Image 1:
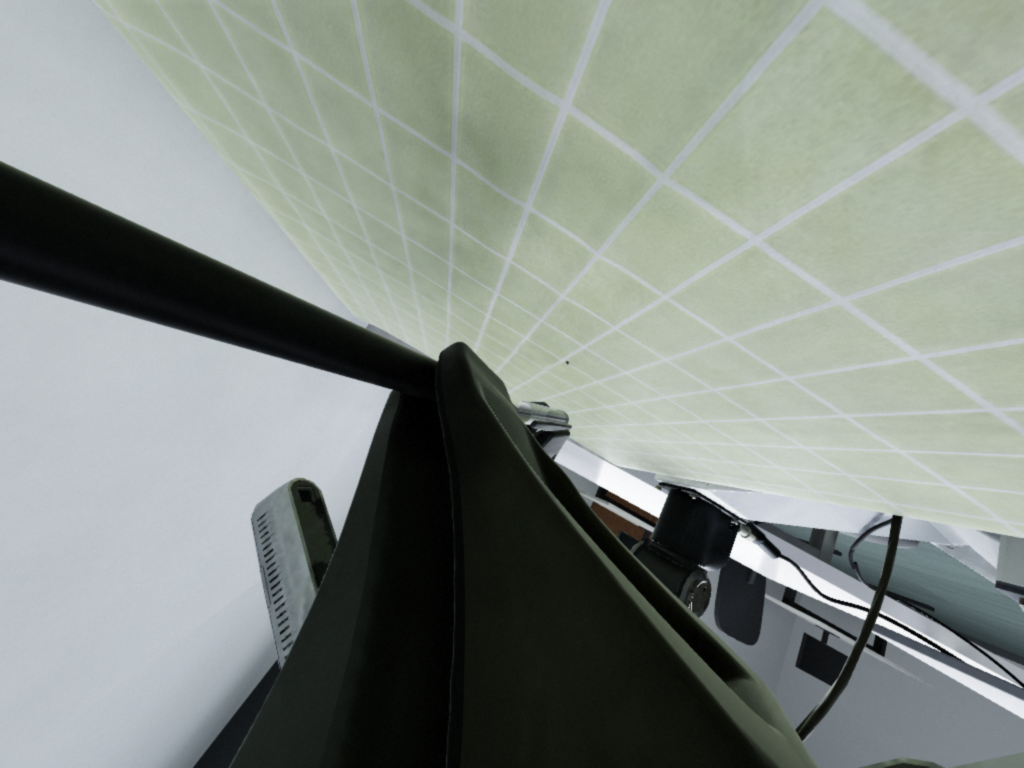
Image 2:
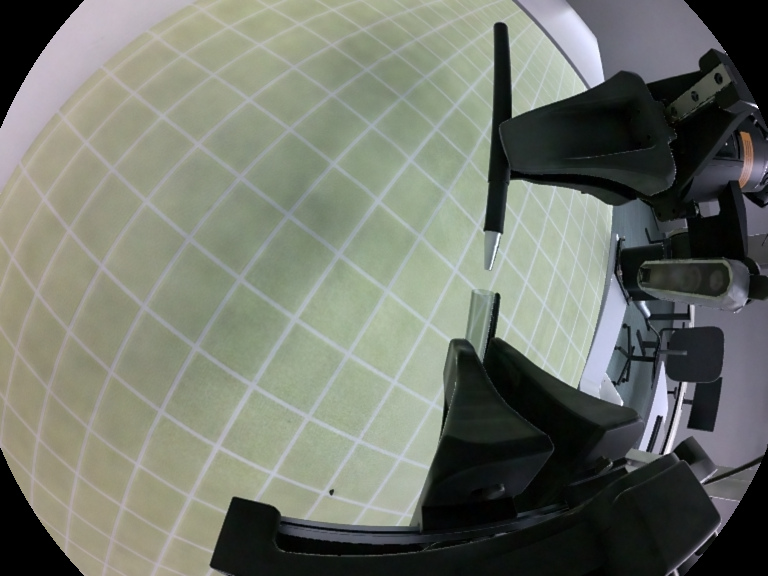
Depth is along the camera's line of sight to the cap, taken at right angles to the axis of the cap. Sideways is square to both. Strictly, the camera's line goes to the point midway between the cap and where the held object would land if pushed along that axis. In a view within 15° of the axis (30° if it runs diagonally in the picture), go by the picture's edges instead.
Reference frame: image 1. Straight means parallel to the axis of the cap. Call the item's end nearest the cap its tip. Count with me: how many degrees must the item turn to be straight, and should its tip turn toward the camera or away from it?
10 degrees, toward the camera.
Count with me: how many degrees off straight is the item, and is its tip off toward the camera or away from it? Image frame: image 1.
10 degrees, away from the camera.
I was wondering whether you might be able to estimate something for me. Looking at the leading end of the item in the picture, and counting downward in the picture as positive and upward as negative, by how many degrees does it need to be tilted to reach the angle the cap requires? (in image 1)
-4°
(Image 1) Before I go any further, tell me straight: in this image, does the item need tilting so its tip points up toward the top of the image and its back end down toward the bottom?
Yes
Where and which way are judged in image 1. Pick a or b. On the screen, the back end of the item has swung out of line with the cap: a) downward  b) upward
b
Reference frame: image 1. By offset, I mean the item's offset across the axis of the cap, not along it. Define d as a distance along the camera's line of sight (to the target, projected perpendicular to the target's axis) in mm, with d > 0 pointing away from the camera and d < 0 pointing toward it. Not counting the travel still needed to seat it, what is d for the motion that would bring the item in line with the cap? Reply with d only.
2
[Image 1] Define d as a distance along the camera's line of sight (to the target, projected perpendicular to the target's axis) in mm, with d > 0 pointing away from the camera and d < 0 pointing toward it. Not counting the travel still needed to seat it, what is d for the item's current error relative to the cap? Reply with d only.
-2
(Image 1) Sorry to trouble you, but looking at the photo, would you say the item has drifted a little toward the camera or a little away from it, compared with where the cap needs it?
toward
